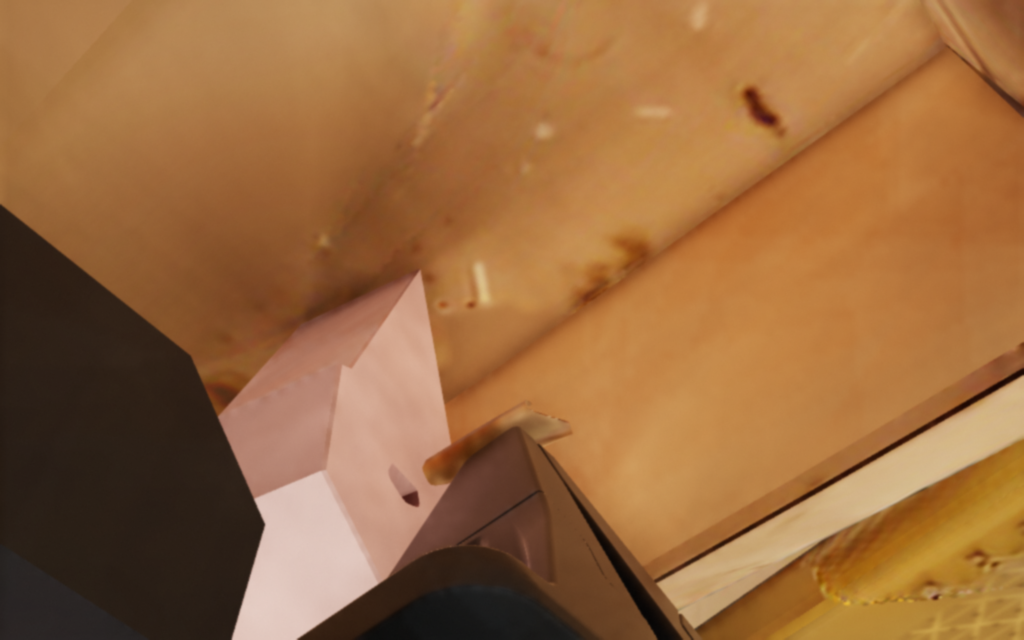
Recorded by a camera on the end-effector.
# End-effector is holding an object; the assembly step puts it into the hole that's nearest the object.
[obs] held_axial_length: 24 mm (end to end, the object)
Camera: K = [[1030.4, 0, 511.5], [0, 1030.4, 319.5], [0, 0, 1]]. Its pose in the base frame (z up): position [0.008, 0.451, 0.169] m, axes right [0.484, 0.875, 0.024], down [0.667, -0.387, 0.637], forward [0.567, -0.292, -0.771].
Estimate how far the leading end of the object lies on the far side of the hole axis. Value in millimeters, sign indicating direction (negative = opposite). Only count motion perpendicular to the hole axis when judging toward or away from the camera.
0
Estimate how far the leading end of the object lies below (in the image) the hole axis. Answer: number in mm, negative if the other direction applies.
-1
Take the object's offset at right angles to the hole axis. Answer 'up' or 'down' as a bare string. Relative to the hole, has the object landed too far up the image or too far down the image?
up
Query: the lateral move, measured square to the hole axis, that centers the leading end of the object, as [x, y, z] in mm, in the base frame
[0.6, 0.0, 0.4]
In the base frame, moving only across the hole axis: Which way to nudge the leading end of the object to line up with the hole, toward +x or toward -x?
+x
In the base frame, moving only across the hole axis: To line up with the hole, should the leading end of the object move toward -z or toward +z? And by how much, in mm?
0 mm
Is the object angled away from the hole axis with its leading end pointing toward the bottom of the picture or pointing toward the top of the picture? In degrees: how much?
down, 1°
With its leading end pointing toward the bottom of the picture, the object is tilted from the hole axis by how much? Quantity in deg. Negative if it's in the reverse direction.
+1
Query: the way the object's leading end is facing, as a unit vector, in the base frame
[-0.05, -1.00, 0.08]
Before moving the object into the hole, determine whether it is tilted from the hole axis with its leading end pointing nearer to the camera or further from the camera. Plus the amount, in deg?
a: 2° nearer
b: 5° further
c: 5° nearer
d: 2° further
c
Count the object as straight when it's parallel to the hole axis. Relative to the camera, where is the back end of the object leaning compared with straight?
Away from the camera
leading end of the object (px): (426, 473)
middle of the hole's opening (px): (404, 487)
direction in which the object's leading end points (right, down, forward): [-0.90, 0.40, 0.20]
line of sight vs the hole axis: 64°
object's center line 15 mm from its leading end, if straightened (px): (511, 439)
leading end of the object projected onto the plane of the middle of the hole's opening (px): (402, 483)
